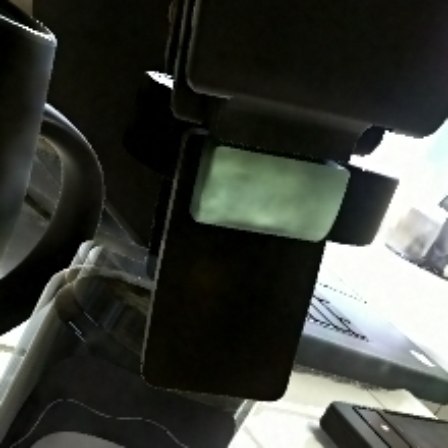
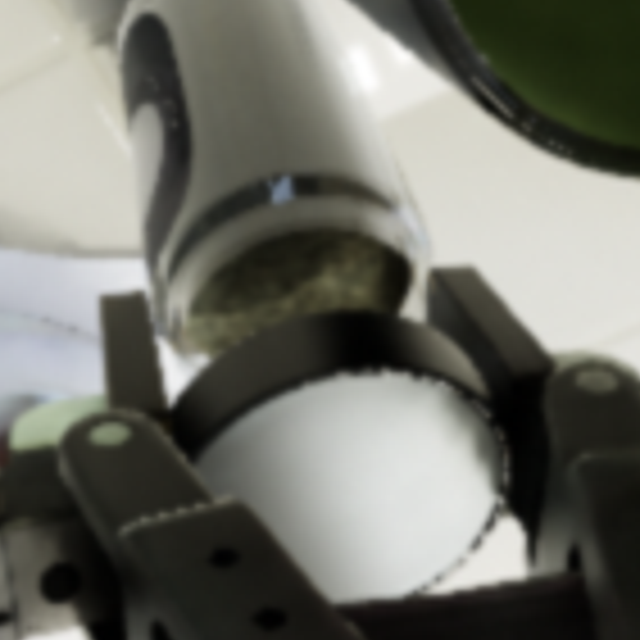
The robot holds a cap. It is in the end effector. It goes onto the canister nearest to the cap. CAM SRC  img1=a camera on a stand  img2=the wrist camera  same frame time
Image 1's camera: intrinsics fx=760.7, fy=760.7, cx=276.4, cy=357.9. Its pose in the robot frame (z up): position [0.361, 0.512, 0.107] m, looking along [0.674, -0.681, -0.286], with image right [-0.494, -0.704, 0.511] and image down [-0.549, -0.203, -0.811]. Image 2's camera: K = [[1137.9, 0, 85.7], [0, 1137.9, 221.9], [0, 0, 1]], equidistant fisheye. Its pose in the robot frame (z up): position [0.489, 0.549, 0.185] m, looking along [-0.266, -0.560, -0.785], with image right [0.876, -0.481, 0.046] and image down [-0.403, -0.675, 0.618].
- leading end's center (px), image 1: (250,191)
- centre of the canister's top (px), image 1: (167,323)
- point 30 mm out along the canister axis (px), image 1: (250,178)
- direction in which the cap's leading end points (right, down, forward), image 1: [-0.37, 0.87, 0.33]
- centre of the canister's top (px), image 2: (298,299)
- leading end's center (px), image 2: (323,450)
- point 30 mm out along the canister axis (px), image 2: (340,453)
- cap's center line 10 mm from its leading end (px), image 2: (339,501)
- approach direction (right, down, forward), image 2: [-0.05, -0.62, 0.78]
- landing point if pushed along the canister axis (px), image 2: (286,304)
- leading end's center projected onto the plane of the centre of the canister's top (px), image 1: (171,329)

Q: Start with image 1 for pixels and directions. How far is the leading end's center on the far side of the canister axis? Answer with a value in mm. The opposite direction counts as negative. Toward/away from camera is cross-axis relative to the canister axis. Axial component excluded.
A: -2

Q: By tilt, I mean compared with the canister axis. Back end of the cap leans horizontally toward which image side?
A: Left

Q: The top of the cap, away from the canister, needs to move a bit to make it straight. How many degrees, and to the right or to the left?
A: 9° to the right

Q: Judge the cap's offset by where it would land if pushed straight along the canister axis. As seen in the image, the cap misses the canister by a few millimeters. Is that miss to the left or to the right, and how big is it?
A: To the right, 1 mm

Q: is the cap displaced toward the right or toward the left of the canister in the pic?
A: toward the right

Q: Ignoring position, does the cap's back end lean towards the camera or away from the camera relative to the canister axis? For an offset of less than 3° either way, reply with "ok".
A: ok

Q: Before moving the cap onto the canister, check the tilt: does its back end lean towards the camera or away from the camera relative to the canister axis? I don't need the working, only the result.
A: towards

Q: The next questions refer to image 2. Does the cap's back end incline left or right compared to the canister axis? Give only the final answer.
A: right

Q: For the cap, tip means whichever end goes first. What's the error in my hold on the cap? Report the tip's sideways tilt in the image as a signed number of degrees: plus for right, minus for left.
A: -2°

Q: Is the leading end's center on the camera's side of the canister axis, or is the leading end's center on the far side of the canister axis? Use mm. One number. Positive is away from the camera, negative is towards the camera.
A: 0
